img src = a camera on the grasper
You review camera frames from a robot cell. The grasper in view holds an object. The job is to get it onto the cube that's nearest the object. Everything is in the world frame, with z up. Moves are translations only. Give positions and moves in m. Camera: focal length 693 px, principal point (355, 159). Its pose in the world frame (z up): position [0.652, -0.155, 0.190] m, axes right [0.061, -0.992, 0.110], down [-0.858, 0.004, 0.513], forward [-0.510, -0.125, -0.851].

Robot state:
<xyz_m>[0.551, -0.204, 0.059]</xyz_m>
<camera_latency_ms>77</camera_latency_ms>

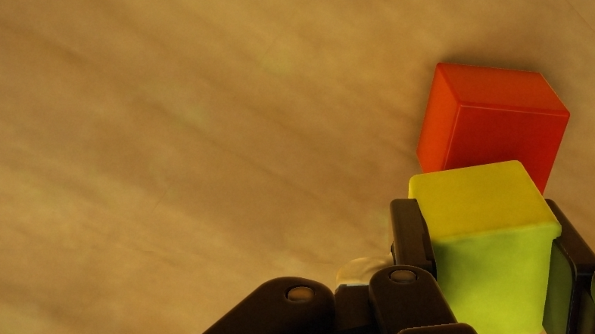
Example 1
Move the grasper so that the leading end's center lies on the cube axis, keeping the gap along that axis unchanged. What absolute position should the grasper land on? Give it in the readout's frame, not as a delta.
[0.557, -0.219, 0.059]

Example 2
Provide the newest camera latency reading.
77 ms
